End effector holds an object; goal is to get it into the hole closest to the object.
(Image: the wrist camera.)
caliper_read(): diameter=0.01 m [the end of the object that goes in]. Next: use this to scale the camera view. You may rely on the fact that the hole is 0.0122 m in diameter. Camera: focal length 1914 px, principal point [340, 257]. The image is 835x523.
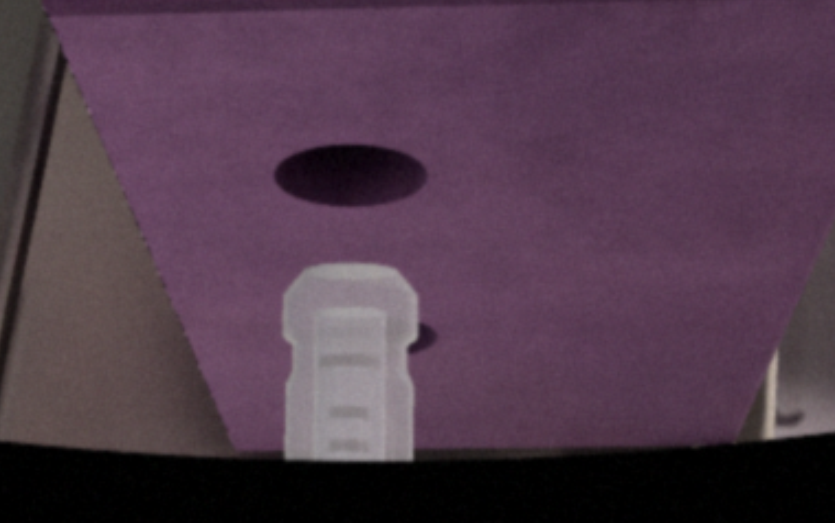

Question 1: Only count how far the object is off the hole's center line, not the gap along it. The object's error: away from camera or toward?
Toward the camera.
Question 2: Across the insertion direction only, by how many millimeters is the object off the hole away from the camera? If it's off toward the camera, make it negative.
-6.3 mm
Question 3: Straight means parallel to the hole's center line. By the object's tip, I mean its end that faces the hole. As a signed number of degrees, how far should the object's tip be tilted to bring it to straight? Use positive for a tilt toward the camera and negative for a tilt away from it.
-11°
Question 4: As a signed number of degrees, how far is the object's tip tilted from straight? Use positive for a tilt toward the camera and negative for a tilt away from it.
+11°
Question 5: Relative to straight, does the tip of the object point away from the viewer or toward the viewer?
toward
